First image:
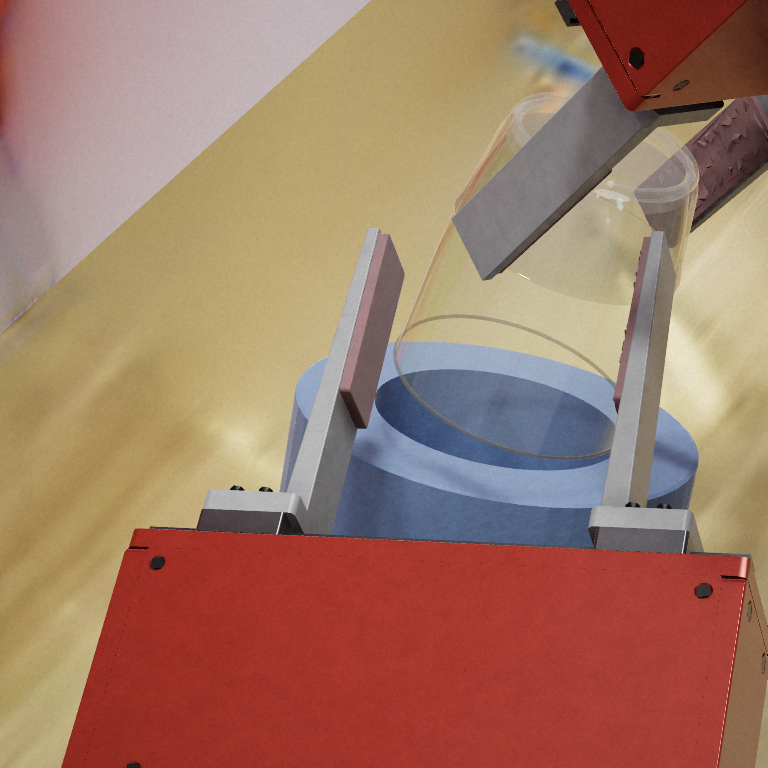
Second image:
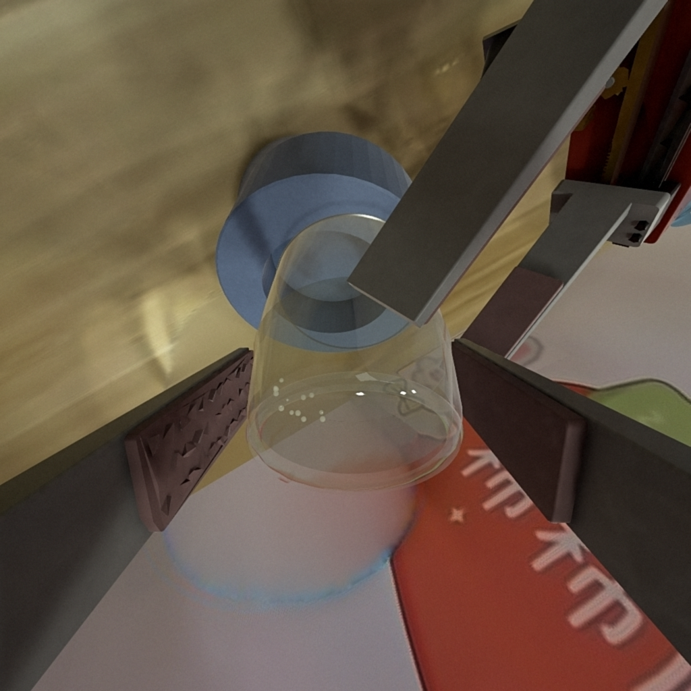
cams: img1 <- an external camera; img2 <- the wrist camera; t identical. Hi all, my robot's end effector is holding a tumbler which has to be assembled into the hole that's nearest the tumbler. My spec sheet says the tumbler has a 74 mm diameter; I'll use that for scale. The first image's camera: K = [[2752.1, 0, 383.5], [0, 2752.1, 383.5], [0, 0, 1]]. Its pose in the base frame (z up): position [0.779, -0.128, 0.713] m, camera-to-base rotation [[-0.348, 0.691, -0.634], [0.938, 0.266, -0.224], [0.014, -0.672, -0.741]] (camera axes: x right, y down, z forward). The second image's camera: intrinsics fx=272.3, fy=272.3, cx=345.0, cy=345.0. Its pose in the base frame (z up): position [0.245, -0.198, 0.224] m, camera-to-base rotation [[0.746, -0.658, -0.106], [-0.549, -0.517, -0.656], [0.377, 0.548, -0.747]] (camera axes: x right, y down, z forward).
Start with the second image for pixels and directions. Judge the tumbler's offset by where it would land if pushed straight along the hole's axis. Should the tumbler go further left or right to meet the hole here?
left
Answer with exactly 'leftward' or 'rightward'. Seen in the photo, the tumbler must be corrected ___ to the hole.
leftward
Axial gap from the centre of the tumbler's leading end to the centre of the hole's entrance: 19 mm
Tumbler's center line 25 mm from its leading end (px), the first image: (538, 316)
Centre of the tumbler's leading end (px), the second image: (350, 292)
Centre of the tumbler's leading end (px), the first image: (512, 386)
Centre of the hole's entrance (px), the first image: (497, 417)
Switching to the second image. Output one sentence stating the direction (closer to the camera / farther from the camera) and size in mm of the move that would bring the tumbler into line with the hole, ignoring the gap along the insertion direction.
Move it 16 mm farther from the camera.
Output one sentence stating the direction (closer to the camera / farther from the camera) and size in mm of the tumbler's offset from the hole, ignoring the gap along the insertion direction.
The tumbler is 16 mm closer to the camera.
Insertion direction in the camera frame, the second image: [0.00, -0.80, 0.60]
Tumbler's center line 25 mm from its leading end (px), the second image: (351, 321)
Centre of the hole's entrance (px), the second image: (328, 291)
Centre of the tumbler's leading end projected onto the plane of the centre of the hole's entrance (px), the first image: (501, 443)
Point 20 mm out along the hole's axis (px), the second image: (327, 316)
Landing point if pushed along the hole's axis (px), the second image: (350, 269)
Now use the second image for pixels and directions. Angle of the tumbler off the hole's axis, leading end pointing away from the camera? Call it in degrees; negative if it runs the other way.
12
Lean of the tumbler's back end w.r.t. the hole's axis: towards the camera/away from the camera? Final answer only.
Towards
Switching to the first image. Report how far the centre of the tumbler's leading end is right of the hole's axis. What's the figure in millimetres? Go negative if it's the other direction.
2
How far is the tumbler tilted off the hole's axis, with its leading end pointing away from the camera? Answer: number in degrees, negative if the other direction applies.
9
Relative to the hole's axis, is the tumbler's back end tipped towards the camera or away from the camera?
Towards
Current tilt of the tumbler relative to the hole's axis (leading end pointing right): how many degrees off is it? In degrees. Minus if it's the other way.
-9
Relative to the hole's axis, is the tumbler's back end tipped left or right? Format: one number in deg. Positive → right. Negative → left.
9
